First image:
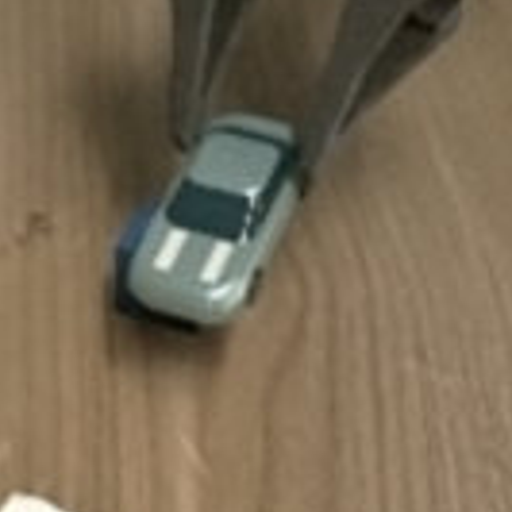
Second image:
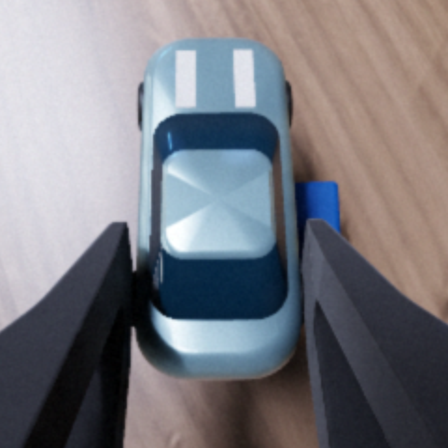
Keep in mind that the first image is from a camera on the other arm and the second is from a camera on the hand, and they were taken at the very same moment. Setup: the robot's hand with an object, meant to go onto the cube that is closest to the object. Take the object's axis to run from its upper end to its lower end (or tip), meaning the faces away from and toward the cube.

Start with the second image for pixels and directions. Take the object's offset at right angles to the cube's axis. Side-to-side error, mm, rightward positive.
-15.5 mm

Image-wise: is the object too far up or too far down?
Too far up

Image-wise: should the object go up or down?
Down

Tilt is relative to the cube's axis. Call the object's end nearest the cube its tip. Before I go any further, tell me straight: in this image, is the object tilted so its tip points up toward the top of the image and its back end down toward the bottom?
No

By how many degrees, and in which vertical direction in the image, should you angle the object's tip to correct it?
13° up

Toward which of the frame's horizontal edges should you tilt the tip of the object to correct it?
Toward the top edge
